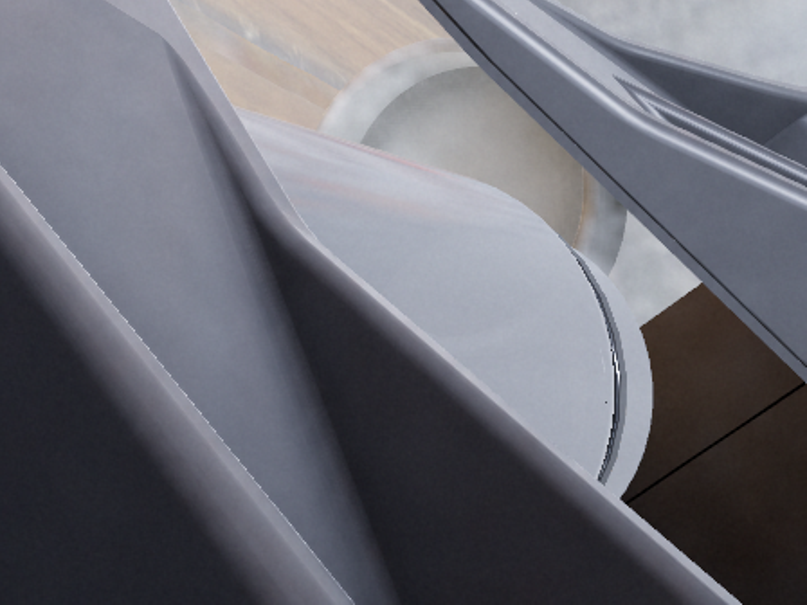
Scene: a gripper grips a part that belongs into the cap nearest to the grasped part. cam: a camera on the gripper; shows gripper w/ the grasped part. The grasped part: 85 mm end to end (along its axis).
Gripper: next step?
Swing the part's back end 5.6° toward the camera, pivoting on its leading end. Shift the part 0.018 m up in the image and 0.018 m away from the camera. Then slide it straight in.
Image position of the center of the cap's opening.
[439, 191]
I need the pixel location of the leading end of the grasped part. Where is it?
[493, 387]
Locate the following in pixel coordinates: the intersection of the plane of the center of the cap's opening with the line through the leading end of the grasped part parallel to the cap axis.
[564, 393]
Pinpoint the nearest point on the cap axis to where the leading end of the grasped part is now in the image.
[360, 165]
